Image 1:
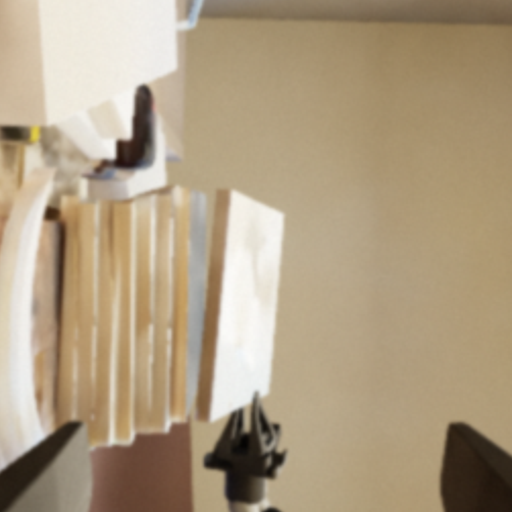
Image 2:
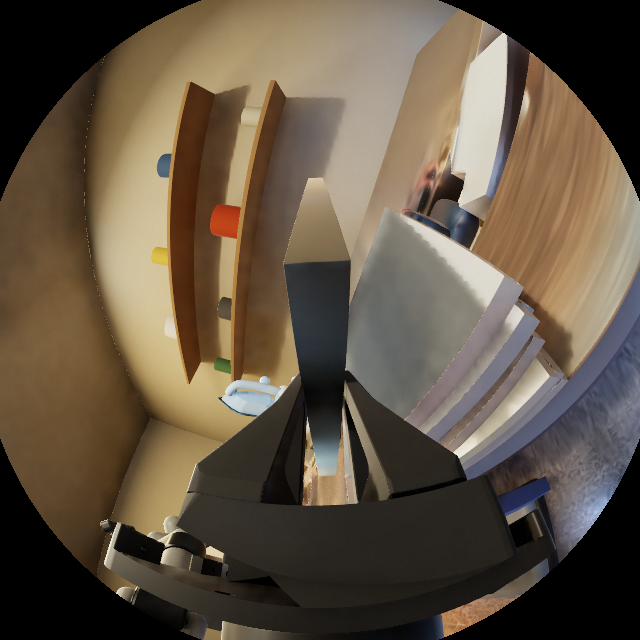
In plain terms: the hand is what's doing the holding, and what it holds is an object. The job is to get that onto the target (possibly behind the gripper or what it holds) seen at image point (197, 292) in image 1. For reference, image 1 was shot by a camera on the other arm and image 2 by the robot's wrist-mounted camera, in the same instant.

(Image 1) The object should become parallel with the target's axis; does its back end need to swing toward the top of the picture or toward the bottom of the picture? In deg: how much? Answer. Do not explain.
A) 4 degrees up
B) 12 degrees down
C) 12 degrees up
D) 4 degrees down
A

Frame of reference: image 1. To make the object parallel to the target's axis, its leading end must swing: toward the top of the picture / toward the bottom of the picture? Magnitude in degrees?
4 degrees down

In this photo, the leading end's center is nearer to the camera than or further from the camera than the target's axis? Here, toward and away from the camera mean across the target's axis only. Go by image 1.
Further

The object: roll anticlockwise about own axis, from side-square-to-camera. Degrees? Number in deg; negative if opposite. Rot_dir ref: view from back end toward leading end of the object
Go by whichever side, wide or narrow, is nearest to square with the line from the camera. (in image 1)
2

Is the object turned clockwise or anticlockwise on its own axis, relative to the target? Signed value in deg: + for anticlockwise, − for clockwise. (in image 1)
-6

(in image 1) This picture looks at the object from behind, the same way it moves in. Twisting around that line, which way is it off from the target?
Clockwise.

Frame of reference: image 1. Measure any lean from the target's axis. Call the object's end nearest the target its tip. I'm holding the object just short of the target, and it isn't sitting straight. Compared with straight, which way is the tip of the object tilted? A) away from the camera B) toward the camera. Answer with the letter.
A

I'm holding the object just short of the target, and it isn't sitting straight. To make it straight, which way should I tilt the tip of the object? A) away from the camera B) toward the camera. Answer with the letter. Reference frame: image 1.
B
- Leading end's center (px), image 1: [238, 302]
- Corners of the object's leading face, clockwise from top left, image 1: [216, 188], [271, 213], [256, 392], [194, 420]
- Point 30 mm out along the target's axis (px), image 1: [220, 293]
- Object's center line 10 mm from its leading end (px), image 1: [246, 302]
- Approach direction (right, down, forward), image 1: [-1.00, -0.02, -0.01]
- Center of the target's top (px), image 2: [373, 323]
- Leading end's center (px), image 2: [330, 313]
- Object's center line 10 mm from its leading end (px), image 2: [320, 313]
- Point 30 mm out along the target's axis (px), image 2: [348, 317]
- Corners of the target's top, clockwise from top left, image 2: [384, 206], [504, 274], [344, 478], [337, 335]
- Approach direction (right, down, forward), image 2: [0.97, 0.22, 0.12]
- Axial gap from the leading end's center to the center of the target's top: 52.9 mm
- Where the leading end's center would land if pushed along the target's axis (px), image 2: [377, 324]
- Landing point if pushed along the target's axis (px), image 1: [197, 301]

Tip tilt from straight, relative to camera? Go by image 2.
7° toward the camera.

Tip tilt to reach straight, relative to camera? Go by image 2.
7° away from the camera.
